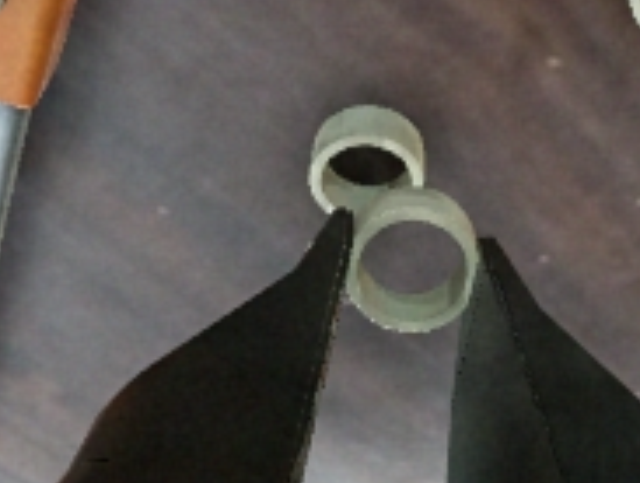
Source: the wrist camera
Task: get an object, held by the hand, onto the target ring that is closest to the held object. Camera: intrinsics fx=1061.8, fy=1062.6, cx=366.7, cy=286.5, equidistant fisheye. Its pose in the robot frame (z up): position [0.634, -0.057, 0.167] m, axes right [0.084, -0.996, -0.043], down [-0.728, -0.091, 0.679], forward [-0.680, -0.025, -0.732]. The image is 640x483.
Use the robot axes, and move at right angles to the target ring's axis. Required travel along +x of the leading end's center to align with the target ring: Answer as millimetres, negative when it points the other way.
-7
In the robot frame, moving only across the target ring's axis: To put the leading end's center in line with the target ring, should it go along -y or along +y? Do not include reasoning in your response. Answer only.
+y
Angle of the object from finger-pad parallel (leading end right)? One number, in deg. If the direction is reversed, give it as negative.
-0.1
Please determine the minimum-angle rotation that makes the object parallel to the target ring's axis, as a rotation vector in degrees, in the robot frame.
[0, -18, 0]
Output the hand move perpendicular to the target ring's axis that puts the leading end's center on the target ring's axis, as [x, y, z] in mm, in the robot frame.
[-6.8, 7.8, 0.0]
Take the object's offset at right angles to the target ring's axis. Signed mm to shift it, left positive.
8 mm
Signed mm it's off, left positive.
-8 mm
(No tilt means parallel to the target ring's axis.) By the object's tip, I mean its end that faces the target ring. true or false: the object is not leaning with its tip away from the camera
false
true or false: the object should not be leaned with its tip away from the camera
true
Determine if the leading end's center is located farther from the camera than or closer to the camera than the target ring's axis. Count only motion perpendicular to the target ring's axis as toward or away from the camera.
Closer
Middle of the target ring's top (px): (366, 182)
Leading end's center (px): (410, 246)
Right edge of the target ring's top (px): (423, 185)
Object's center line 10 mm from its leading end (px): (412, 271)
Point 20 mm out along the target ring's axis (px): (361, 253)
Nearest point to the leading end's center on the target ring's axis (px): (359, 273)
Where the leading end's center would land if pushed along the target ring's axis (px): (412, 156)
